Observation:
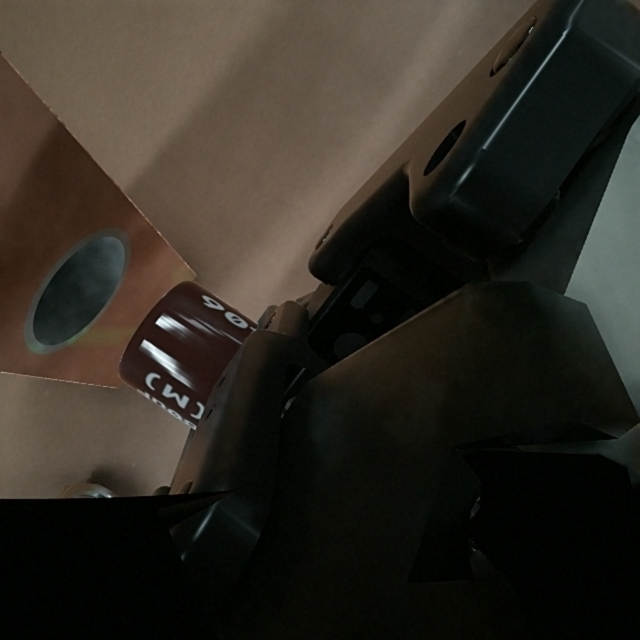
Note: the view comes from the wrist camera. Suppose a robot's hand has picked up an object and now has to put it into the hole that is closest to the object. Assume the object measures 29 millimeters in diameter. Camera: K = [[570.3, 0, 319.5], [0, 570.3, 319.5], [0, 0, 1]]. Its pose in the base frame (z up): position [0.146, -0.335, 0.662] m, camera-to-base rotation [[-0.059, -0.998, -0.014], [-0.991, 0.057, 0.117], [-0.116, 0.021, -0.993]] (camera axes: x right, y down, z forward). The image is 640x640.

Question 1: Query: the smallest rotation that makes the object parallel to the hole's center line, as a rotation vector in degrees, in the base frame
[-4, 3, 2]
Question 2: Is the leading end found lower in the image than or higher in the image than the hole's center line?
Higher
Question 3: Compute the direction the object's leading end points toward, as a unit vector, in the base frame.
[0.60, 0.79, 0.08]
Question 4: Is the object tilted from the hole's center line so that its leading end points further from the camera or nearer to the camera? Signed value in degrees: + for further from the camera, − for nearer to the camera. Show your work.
Leading end at (155, 327)
10 mm back along its center line: (189, 350)
If it were straight, that would be at (189, 349)
The difference has a component of 0.9 px further from the camera
At about 1.05 px/mm, that's 0.9 / 1.05 = 0.9 mm
Its rear end leans asin(0.9 / 10) = 5° that way, so its leading end points nearer to the camera
So: -5
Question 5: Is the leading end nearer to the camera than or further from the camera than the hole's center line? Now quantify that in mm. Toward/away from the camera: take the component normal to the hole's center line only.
2.1 mm further
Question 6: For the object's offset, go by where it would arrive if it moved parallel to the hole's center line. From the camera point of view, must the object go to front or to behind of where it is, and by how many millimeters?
To front, 2.1 mm
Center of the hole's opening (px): (82, 291)
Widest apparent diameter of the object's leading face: 122 px
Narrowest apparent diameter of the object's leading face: 29 px
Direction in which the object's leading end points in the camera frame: [-0.83, -0.56, 0.01]
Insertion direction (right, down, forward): [-0.85, -0.53, 0.09]
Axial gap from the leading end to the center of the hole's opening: 18.9 mm
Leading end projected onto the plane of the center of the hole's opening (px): (91, 286)
